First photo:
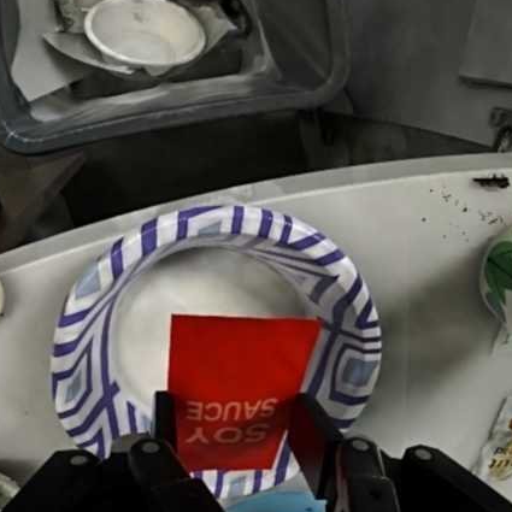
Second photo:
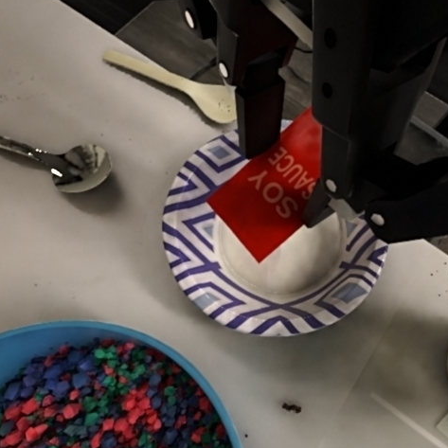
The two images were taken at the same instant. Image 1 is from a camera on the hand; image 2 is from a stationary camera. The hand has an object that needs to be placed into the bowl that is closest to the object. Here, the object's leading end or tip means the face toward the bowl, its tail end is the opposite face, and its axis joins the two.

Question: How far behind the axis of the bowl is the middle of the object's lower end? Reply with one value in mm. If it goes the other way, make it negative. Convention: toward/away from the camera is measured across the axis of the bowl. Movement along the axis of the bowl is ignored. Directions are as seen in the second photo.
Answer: 9.3

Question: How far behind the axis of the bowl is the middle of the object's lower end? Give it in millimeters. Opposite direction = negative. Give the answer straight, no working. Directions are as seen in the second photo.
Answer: 9.3

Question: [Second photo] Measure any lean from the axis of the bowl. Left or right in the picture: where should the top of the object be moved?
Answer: Right

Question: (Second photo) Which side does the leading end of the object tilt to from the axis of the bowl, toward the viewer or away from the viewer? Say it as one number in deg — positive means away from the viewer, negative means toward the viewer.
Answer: 8
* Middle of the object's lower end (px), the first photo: [231, 407]
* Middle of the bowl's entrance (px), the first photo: [223, 381]
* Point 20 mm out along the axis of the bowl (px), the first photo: [230, 408]
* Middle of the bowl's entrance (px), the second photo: [280, 217]
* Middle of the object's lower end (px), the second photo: [291, 180]
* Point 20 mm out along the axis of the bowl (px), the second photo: [279, 206]
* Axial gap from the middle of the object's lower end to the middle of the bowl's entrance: 34.2 mm
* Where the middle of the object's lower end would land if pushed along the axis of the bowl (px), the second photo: [291, 203]
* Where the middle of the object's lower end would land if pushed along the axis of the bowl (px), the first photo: [218, 358]

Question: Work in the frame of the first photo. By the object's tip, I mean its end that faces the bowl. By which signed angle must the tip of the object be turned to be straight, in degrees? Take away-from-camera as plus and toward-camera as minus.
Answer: +14°

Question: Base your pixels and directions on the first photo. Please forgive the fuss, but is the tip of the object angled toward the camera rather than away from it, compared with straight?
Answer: Yes
